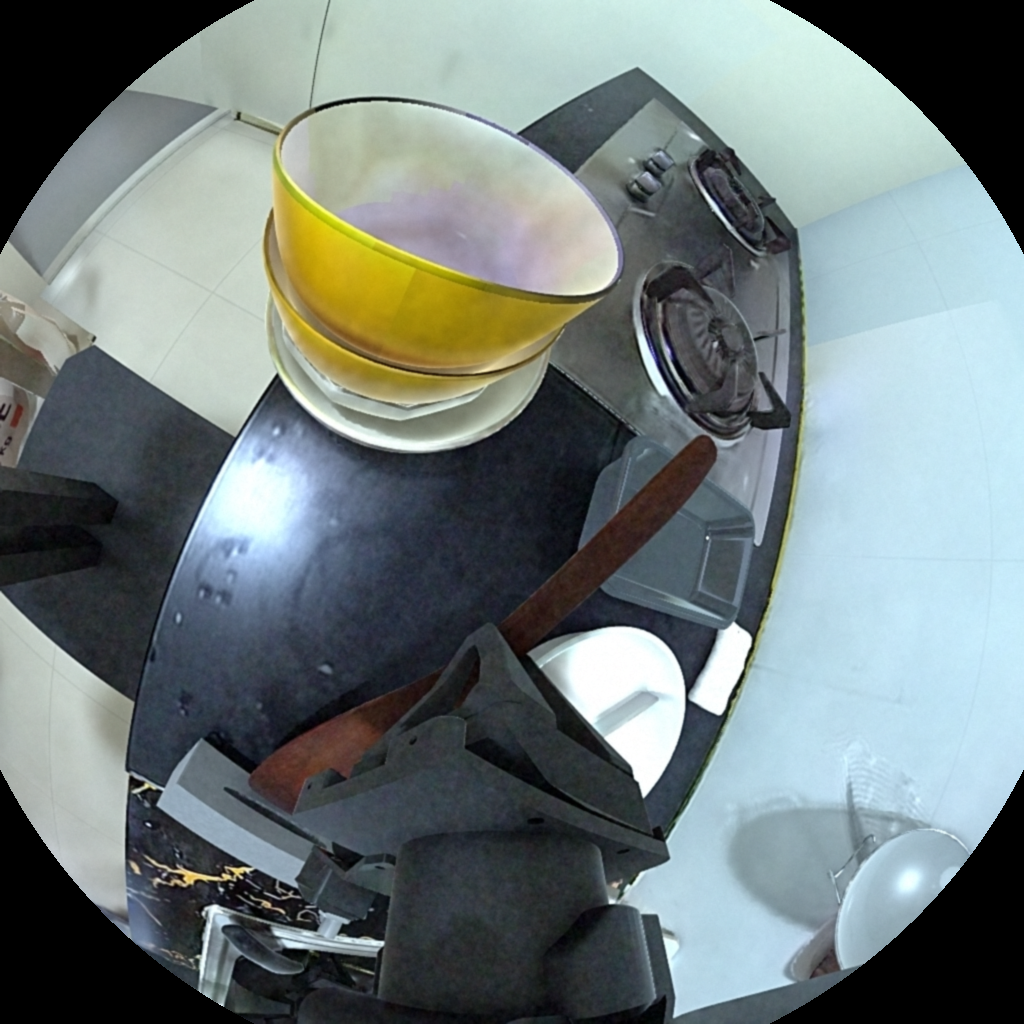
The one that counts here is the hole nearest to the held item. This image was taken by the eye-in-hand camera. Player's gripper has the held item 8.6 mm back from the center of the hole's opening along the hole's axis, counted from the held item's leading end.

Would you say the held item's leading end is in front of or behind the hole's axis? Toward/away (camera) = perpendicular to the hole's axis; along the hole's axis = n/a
behind

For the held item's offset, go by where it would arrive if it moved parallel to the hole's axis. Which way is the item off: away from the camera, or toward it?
away

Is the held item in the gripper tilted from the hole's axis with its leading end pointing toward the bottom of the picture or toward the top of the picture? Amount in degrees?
down, 1°

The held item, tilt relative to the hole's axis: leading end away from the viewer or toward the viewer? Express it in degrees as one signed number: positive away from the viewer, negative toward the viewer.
0
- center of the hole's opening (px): [277, 817]
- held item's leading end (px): [289, 814]
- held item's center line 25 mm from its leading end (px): [309, 801]
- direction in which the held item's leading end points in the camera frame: [-0.73, 0.68, -0.03]
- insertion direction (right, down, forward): [-0.74, 0.67, -0.02]
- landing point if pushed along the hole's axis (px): [283, 818]
